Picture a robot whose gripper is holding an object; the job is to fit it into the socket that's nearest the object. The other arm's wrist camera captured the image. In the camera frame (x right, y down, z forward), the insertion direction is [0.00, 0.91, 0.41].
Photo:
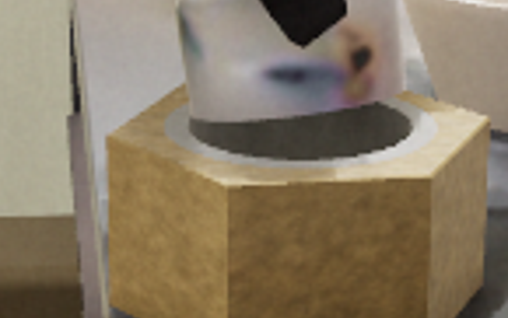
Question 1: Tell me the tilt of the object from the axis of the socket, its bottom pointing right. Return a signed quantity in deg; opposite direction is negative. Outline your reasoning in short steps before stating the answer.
Bottom at (298, 101)
10 mm back along its center line: (294, 65)
If it were straight, that would be at (299, 66)
The difference has a component of 4.9 px left
At about 3.63 px/mm, that's 4.9 / 3.63 = 1.3 mm
Its top leans asin(1.3 / 10) = 7° that way, so its bottom points right
Answer: 7
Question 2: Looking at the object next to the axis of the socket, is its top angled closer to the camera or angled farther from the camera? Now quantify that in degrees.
9° farther
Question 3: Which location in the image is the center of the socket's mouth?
(300, 125)
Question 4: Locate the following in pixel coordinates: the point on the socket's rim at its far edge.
(300, 92)
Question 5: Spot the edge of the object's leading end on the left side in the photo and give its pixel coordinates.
(191, 114)
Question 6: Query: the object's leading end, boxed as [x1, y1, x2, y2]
[191, 82, 406, 121]
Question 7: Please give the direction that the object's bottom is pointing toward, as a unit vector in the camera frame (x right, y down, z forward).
[0.13, 0.96, 0.25]
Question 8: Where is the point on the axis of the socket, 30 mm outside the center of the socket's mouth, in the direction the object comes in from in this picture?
(301, 19)
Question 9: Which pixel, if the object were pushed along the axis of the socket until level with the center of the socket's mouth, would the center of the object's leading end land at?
(298, 124)
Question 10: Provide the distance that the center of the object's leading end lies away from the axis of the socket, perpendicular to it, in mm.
0.8
